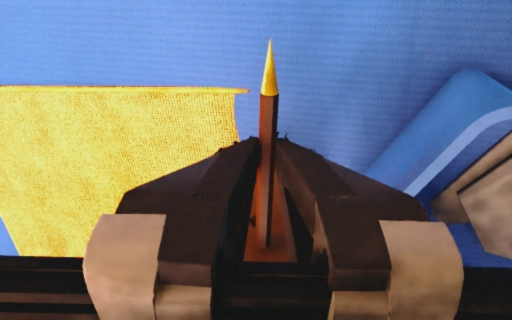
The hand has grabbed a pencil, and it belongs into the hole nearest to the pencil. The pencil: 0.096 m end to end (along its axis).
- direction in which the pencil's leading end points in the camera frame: [-0.03, 0.84, 0.54]
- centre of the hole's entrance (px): (258, 222)
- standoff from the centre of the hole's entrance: 2.1 mm
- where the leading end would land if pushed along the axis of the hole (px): (261, 247)
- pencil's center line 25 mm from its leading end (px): (264, 202)
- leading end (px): (262, 244)
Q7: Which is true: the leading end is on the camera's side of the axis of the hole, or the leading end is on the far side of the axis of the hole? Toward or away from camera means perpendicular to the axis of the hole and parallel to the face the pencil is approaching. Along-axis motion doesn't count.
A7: camera's side
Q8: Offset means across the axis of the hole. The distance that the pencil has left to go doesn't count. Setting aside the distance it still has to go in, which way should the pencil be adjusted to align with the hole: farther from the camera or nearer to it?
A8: Farther
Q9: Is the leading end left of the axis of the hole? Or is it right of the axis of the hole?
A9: right
